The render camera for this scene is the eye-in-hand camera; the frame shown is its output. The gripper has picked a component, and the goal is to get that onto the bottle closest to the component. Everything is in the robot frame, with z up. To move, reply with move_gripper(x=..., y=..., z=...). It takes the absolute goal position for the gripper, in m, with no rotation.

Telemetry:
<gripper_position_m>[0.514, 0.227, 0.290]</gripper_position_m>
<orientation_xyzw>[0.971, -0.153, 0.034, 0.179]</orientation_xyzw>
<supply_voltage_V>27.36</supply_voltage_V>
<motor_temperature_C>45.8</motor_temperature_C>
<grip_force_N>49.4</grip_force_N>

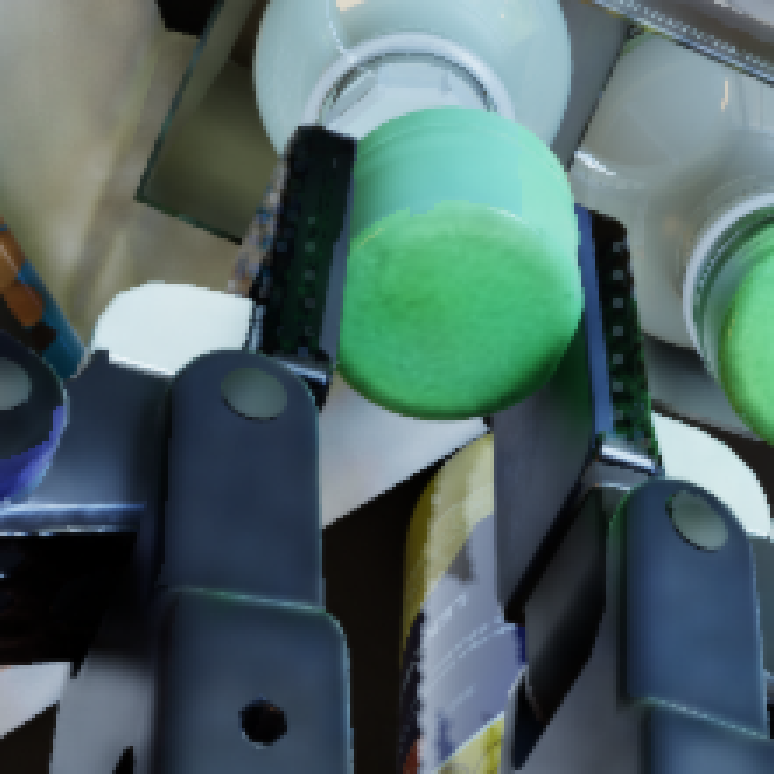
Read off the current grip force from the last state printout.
49.4 N
